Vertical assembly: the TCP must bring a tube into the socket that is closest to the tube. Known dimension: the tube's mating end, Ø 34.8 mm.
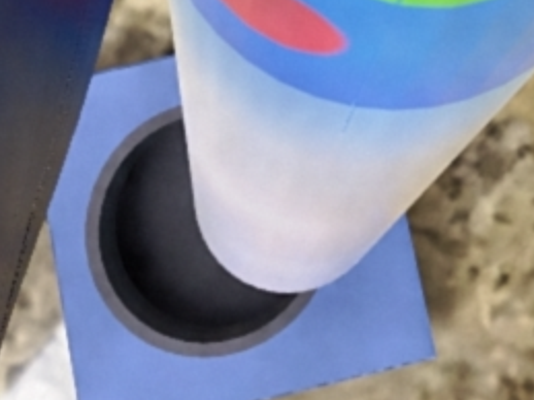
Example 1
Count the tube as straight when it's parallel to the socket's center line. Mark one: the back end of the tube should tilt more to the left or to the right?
left

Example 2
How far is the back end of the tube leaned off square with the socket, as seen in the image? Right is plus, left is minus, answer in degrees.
2°

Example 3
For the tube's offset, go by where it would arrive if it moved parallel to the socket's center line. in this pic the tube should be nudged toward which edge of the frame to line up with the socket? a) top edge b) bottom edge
b

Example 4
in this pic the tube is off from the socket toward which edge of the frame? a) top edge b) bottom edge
a

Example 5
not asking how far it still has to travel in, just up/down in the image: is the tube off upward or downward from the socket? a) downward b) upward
b

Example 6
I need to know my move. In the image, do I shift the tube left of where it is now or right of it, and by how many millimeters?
Left of it, 14.7 mm

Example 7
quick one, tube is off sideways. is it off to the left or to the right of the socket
to the right

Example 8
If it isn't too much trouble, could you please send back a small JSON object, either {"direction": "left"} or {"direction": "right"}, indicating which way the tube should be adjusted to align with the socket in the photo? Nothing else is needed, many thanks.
{"direction": "left"}

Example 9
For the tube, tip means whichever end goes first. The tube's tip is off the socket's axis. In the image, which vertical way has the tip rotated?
Down
